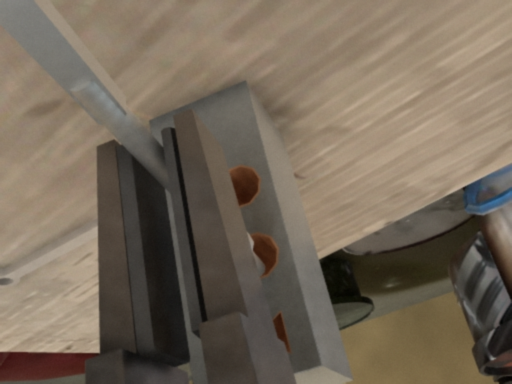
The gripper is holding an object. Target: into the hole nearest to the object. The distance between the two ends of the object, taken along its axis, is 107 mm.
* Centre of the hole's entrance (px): [255, 256]
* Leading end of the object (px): [257, 269]
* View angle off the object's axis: 30°
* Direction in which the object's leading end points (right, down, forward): [0.34, 0.48, 0.81]
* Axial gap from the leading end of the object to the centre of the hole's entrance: 0.1 cm
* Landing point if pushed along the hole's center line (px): [258, 270]
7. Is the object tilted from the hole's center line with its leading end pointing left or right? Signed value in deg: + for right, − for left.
1
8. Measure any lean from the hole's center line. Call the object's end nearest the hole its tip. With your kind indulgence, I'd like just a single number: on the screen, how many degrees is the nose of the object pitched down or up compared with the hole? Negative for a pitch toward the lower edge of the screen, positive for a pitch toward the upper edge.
-7°
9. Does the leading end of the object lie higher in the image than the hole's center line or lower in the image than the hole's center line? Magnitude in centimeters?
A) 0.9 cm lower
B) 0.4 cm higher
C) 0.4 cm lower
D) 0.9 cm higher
C
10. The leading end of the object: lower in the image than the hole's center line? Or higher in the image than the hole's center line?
Lower
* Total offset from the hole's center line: 0.4 cm
